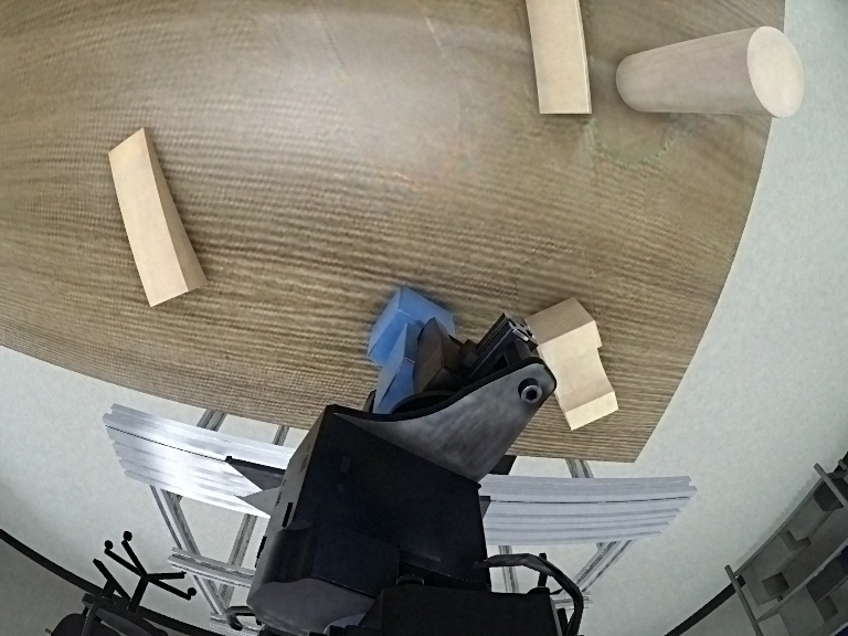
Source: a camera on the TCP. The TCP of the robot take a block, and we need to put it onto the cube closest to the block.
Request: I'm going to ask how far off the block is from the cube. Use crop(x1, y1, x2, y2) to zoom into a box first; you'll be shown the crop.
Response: crop(310, 230, 500, 420)
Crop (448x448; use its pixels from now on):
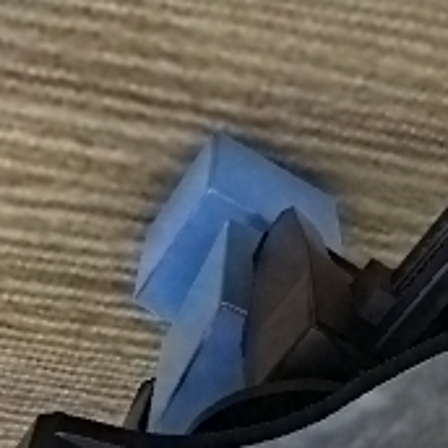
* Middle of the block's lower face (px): (265, 315)
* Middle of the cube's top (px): (237, 284)
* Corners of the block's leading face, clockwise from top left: (228, 215), (377, 283), (298, 404), (158, 346)
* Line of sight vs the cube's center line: 31 deg
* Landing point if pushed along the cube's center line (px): (265, 285)
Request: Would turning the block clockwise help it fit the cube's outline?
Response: Yes.
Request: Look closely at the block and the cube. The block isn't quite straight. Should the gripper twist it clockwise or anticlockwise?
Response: clockwise
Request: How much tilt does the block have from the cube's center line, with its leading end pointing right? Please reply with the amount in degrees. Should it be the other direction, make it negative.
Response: 0
